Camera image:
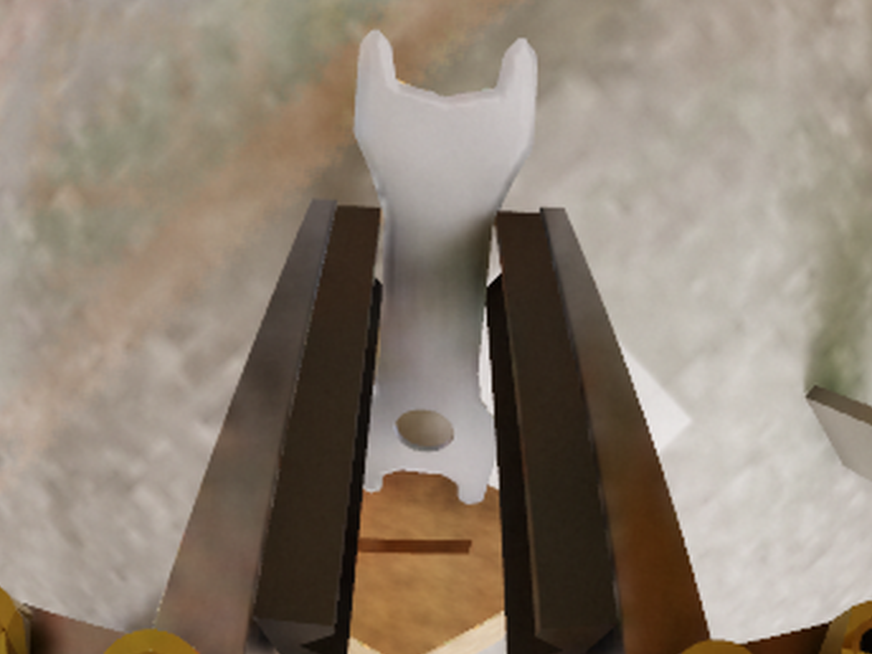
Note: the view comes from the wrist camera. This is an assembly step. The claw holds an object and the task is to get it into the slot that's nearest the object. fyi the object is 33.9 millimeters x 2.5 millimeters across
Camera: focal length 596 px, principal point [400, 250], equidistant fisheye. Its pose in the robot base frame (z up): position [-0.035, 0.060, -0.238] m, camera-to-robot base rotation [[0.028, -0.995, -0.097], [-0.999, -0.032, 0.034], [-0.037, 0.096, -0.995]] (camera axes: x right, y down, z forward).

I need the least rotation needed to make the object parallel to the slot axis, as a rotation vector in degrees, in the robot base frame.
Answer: [0, -8, 1]
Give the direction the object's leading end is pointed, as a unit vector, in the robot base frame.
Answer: [-0.93, 0.01, -0.37]
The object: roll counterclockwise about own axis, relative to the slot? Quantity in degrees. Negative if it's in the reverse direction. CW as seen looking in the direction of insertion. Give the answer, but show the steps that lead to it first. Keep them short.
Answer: Across its leading end, its midline runs from [363, 489] to [476, 503]
Matched to the slot, that would run from [362, 494] to [476, 497]
So it's rolled about 7° clockwise
So: -7
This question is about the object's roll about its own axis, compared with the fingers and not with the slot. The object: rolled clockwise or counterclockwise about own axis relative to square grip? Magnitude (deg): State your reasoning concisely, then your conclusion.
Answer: Across its leading end, its midline runs from [363, 489] to [476, 503]
Square in the fingers, that would run from [362, 493] to [476, 498]
So it's rolled about 6° clockwise
So: 6° clockwise
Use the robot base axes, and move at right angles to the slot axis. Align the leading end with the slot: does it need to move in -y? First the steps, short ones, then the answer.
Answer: Move right ≈ -3.1 mm, along [0.00, -1.00, 0.00]
Move away from the camera ≈ -10.4 mm, along [0.50, 0.00, -0.86]
y: -3.1 × -1.0 + -10.4 × 0.0 = 3.1 mm
So: No
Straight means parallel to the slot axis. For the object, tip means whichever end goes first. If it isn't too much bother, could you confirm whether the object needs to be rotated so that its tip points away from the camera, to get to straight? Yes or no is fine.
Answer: Yes
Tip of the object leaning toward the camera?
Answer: Yes
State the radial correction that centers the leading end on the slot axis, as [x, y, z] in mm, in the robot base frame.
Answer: [-5.2, 3.1, 8.9]
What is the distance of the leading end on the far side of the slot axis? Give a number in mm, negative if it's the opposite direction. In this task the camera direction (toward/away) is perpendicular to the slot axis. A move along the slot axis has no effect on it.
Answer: 10.4
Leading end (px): [419, 496]
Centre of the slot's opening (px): [404, 546]
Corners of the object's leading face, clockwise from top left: [364, 485], [477, 499], [477, 506], [362, 492]
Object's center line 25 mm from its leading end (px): [424, 426]
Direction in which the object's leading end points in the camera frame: [-0.03, 0.89, 0.46]
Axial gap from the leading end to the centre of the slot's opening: 7.8 mm
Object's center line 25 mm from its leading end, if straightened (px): [423, 438]
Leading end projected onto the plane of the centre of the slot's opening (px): [418, 511]
